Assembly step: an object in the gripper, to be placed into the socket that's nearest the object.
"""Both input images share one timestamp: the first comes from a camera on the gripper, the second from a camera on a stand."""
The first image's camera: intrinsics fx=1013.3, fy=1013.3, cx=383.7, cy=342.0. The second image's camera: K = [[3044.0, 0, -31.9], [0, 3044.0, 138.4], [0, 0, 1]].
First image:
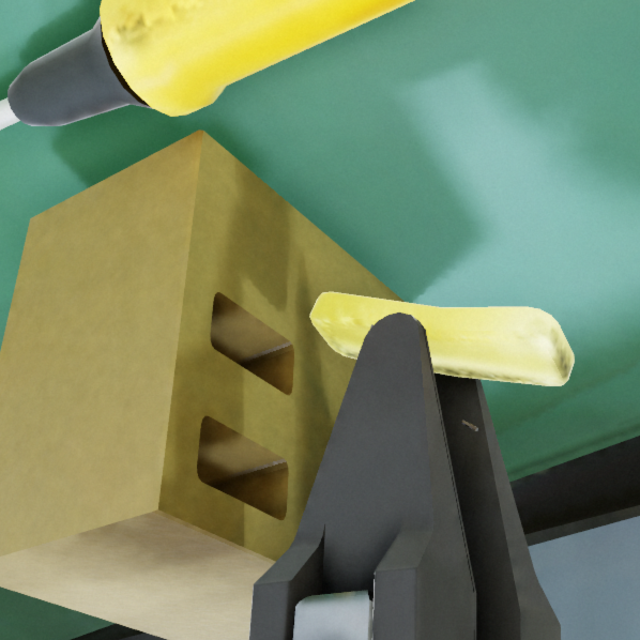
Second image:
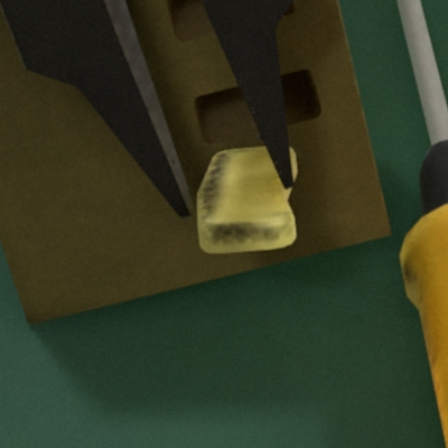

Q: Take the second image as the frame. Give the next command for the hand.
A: Tilt the object's rear end 7.1° right and 22.5° farther from the camera, pivoting on its leading end. Turn it 5.6° counterclockwise, as seen from its rear end. Move the object 2 mm right. Then push it straight in.
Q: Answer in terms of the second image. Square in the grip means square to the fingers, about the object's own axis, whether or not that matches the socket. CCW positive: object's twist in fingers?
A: -10.8°
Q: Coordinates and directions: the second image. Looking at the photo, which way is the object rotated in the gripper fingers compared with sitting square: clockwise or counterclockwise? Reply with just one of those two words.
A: clockwise
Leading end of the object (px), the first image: (324, 324)
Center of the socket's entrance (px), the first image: (254, 345)
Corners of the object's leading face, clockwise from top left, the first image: (312, 290), (347, 332), (336, 356), (300, 315)
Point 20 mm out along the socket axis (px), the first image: (373, 299)
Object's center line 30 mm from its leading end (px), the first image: (525, 349)
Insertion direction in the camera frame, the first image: [-0.83, 0.29, 0.47]
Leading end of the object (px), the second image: (254, 159)
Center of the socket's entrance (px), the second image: (257, 107)
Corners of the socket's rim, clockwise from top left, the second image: (191, 97), (311, 67), (323, 116), (204, 146)
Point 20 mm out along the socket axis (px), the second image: (279, 192)
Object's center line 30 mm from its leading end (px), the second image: (241, 226)
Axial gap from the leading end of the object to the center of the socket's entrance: 10 mm
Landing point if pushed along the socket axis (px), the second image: (243, 115)
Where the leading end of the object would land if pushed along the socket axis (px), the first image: (265, 346)
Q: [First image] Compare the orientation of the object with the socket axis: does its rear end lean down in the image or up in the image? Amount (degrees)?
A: Down, 21.9°
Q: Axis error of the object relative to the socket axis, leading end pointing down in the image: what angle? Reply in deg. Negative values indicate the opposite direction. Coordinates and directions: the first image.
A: -21.9
